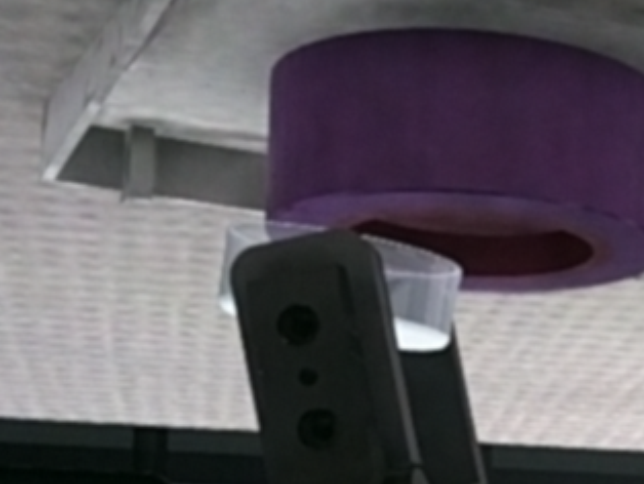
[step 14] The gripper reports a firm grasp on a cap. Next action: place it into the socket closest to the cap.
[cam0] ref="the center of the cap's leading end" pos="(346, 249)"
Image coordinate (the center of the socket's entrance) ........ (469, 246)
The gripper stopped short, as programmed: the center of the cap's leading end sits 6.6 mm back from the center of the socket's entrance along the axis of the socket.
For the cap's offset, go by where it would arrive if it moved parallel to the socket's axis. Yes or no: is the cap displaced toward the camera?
Yes

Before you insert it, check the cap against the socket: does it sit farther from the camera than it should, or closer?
Closer

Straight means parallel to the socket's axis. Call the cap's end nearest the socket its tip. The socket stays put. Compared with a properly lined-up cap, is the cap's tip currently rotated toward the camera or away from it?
The tip is rotated 5.8° toward the camera.

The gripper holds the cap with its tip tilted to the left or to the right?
The tip is tilted to the right.

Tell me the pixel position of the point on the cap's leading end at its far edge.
(350, 266)

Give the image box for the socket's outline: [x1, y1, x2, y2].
[341, 213, 594, 277]

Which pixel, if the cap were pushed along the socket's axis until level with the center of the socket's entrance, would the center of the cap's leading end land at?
(347, 210)
